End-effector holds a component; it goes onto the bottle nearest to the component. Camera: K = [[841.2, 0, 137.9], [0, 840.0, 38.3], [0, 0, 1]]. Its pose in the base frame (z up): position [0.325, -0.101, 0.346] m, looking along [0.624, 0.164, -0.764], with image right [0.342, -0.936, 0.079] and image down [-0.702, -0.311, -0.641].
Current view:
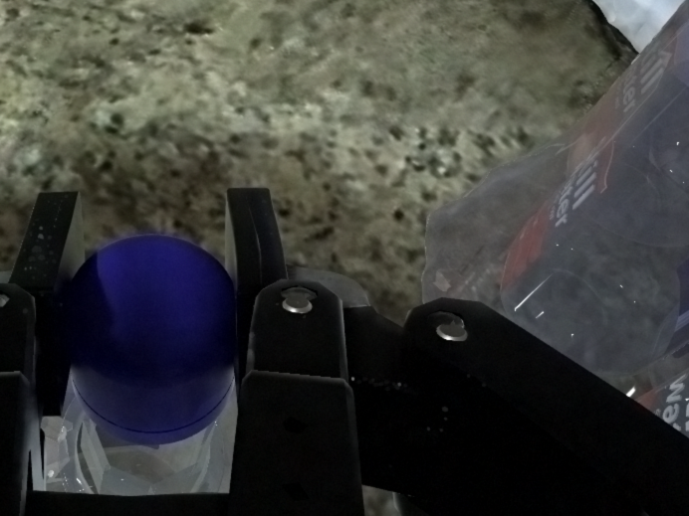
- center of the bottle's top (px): (150, 418)
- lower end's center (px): (152, 365)
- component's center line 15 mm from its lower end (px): (151, 314)
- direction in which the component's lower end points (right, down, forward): [0.02, 0.81, 0.59]
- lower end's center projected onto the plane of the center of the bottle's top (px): (150, 376)
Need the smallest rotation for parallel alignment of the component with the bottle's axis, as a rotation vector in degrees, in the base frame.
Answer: [10, -11, 0]
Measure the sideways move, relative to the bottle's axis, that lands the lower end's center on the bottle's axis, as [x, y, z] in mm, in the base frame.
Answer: [-6.9, -2.6, 0.0]
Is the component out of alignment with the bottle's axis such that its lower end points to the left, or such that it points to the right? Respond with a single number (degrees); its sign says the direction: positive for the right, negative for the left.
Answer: 10
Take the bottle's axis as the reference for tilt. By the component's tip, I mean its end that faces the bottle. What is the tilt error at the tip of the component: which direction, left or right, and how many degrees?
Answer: Right, 10°
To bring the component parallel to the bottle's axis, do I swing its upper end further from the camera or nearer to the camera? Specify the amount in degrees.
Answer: 12° nearer
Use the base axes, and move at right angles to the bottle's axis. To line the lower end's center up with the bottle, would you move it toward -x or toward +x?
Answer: -x
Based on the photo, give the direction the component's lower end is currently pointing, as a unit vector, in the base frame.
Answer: [-0.19, -0.18, -0.97]
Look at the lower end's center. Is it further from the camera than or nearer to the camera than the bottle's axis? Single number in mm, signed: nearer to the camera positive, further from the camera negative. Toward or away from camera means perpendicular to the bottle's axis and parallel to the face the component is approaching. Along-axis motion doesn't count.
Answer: -7.0
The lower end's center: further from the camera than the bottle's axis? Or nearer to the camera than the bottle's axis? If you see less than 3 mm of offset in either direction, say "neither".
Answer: further
